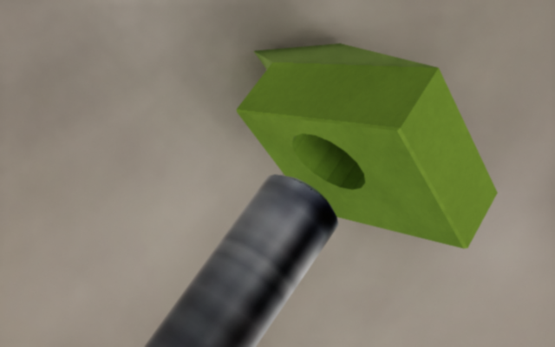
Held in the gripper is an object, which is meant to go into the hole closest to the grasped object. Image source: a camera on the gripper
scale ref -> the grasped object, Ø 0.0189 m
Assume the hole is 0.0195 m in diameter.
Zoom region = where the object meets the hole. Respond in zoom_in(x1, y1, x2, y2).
zoom_in(180, 57, 470, 347)
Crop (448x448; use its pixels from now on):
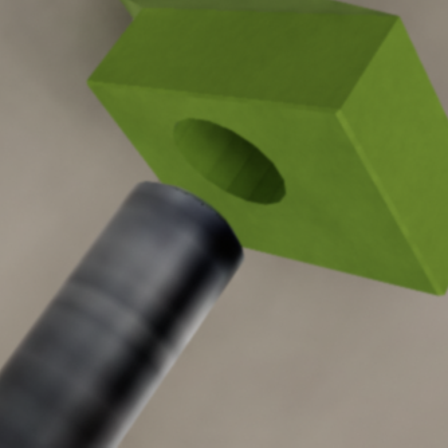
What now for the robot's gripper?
Shift the object 3 mm away from the camera. Then guide it straight in.
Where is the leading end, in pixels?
[194, 214]
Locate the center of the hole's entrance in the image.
[228, 162]
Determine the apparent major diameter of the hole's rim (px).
130 px
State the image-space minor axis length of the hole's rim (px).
55 px
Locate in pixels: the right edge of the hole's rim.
[283, 199]
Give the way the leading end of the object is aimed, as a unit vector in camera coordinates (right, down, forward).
[0.55, -0.75, 0.36]
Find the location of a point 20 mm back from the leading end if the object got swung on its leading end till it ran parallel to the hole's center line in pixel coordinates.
[118, 327]
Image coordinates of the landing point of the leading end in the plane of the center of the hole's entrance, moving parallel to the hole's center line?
[234, 155]
